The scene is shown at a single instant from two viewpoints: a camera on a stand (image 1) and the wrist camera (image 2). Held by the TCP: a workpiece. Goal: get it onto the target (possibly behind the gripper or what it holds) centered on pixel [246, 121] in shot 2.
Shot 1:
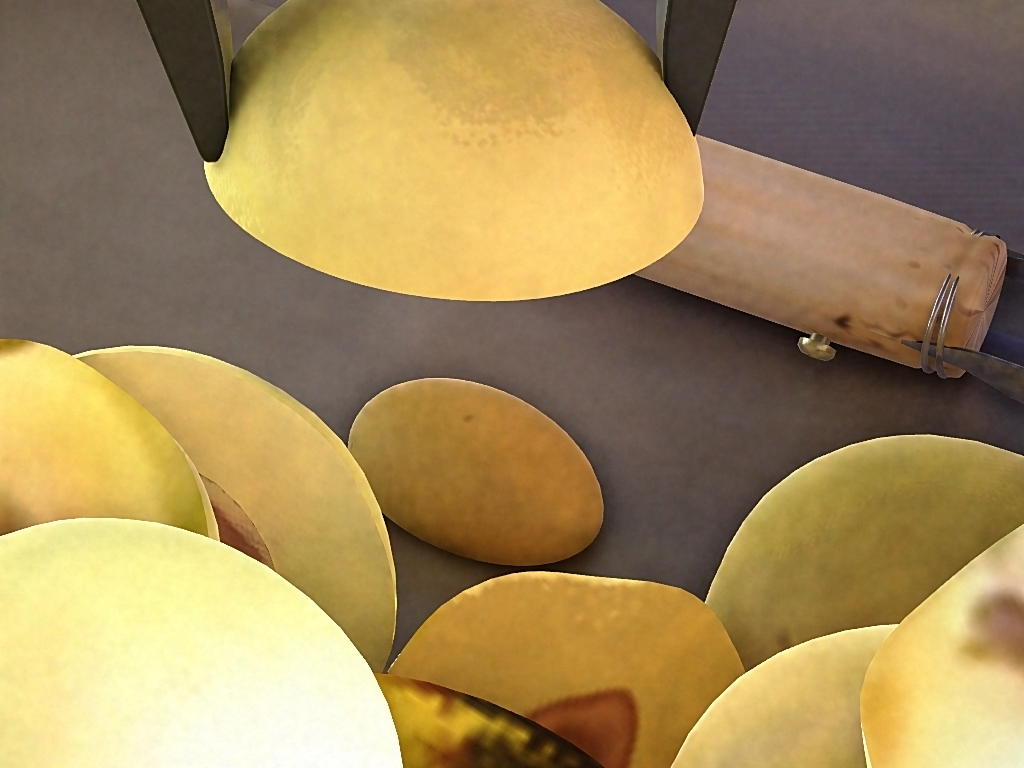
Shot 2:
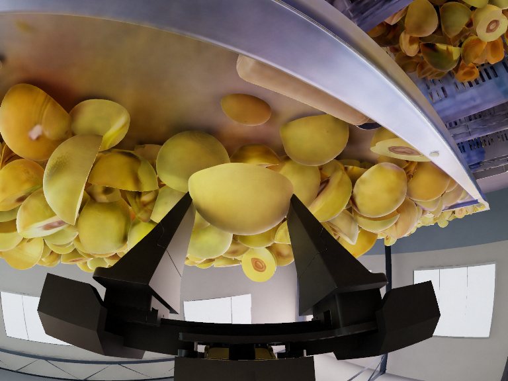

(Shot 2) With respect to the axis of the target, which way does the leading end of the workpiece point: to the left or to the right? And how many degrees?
right, 1°

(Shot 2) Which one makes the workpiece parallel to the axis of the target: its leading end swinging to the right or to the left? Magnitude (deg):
left, 1°

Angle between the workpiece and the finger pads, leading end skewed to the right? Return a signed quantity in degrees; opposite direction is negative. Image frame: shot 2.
-2

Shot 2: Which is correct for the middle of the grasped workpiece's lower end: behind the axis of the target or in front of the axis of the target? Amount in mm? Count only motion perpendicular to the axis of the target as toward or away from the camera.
in front, 0.3 mm

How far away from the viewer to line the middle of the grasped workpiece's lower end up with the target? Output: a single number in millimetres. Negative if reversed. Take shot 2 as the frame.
+0.3

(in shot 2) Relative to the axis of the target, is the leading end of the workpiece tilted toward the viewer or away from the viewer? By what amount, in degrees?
away, 11°

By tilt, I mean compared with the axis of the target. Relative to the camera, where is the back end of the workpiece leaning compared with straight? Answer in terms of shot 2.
Toward the camera
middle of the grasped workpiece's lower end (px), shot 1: [451, 177]
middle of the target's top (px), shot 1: [473, 422]
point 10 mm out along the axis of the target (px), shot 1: [474, 375]
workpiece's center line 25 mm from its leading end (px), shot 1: [448, 15]
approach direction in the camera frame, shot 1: [-0.02, 0.69, 0.73]
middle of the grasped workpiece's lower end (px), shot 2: [242, 188]
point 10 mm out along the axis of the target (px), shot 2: [246, 134]
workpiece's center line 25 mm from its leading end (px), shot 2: [242, 226]
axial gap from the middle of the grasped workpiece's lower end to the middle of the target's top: 48.8 mm
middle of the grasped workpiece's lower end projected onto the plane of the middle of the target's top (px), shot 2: [241, 121]
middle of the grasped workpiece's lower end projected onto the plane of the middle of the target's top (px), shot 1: [447, 422]
